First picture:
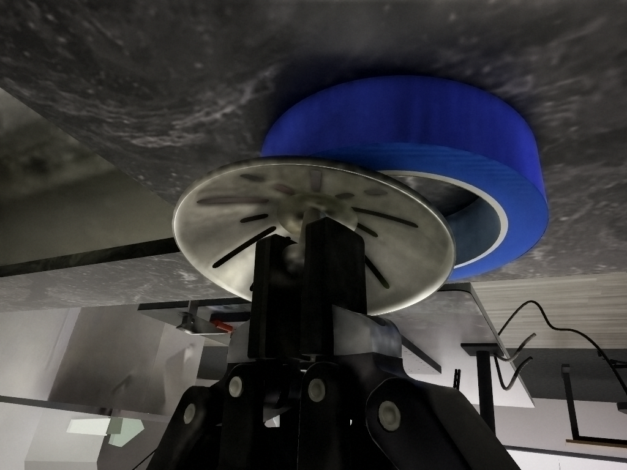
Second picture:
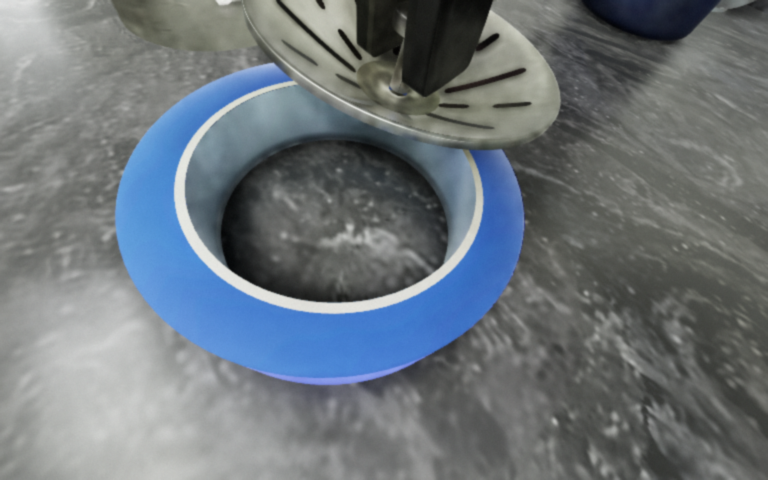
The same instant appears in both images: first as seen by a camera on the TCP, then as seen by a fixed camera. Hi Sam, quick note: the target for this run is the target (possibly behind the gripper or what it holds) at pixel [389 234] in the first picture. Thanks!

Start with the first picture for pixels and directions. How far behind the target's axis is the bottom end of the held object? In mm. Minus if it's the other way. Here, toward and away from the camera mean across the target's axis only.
-20.4

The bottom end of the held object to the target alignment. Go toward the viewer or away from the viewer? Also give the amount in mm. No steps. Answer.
away, 20.4 mm

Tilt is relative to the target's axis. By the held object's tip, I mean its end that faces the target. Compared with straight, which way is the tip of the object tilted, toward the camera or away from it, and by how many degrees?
Away from the camera, 8°
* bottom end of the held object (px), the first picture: (317, 215)
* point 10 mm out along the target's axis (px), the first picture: (388, 258)
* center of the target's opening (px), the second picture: (340, 167)
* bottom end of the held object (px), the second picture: (398, 91)
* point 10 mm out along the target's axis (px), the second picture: (341, 138)
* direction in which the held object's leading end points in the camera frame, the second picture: [-0.26, 0.51, 0.82]
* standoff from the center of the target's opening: 5.4 mm
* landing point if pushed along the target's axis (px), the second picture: (395, 107)
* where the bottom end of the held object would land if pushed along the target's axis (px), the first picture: (319, 201)

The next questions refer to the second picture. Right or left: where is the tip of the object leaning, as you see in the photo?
left

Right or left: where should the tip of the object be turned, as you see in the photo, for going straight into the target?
right
